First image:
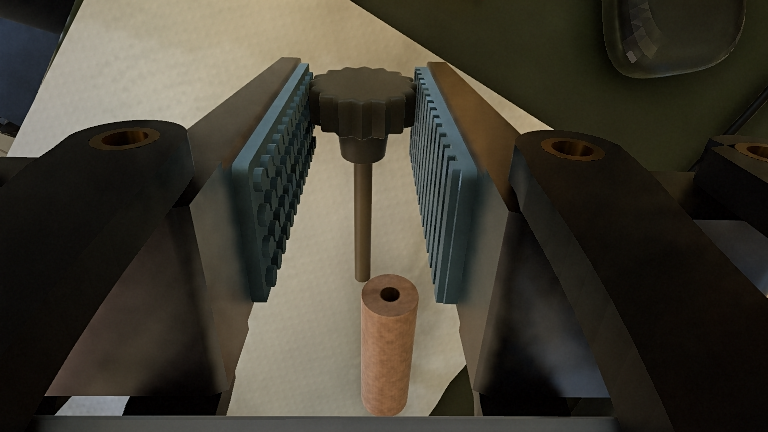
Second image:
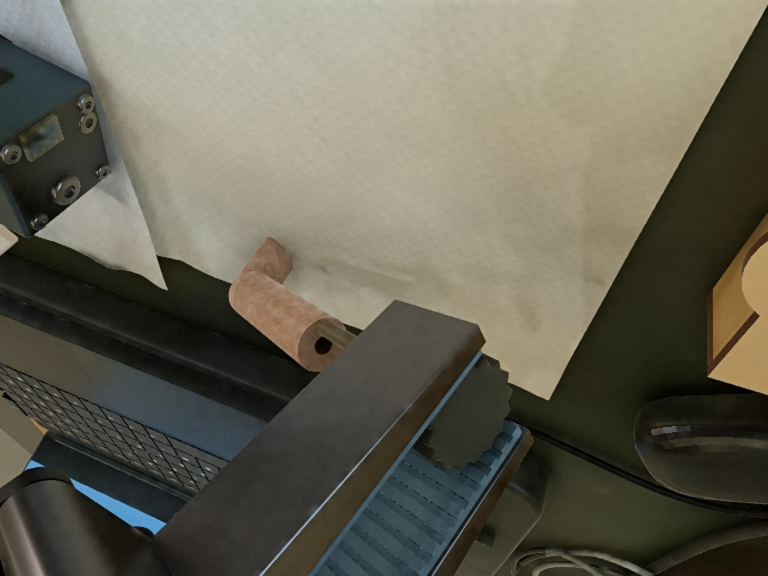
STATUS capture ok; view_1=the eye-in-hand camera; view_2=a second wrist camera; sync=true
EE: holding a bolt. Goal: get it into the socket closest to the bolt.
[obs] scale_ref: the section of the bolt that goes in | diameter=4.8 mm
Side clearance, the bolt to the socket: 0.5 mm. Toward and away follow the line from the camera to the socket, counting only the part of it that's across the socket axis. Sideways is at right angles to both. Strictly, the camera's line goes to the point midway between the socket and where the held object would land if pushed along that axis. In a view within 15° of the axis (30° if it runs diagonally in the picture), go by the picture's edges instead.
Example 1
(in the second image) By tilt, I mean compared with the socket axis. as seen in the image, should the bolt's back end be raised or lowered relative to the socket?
it should be lowered.
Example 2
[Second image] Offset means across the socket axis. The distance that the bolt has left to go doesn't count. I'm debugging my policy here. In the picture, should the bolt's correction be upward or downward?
Downward
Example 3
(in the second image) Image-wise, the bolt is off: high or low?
High
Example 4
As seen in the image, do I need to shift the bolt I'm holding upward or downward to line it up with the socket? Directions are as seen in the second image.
downward
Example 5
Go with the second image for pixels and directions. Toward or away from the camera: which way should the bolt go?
Away from the camera
